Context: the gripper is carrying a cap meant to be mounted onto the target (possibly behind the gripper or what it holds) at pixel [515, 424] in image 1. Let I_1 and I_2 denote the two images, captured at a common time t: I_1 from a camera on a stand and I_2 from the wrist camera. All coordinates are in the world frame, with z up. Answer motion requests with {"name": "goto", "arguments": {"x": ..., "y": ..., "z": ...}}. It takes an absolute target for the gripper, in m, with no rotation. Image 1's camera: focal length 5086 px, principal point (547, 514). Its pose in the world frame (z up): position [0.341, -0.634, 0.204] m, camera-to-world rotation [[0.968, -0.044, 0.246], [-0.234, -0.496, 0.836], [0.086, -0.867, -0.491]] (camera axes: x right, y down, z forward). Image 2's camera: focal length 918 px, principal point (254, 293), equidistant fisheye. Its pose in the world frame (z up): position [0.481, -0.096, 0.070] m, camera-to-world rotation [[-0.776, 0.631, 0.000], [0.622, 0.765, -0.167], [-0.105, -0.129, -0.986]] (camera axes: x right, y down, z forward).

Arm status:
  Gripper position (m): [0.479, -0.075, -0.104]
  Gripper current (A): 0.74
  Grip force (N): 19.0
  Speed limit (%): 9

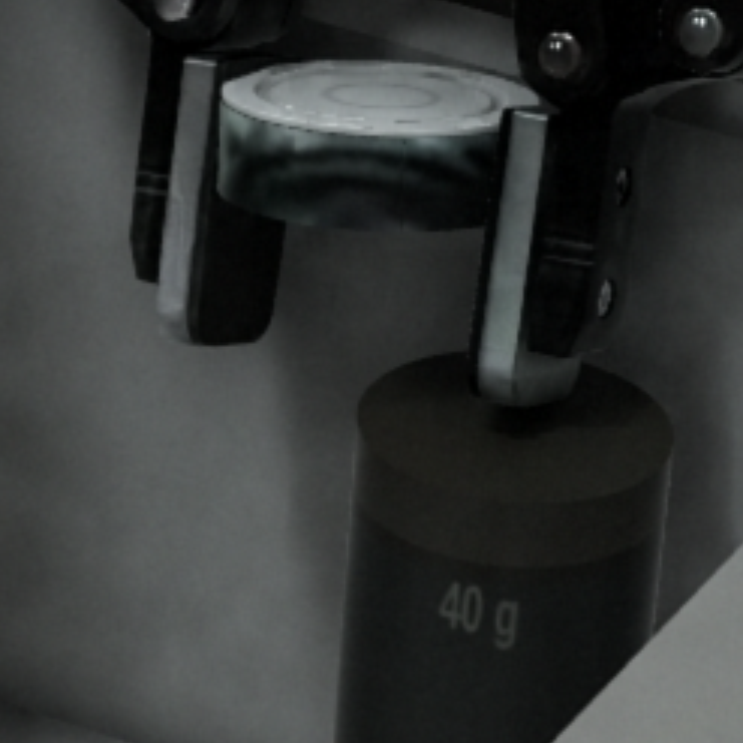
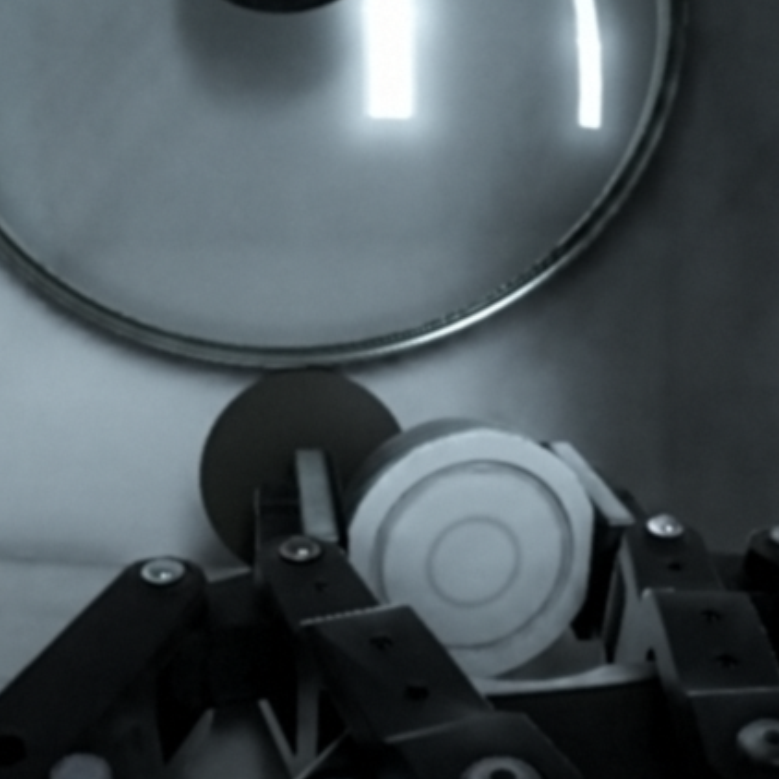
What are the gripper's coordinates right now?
[0.479, -0.075, -0.104]

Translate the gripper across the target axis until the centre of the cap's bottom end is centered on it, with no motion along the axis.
{"name": "goto", "arguments": {"x": 0.494, "y": -0.098, "z": -0.104}}

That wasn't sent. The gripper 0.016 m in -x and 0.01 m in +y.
{"name": "goto", "arguments": {"x": 0.463, "y": -0.065, "z": -0.104}}
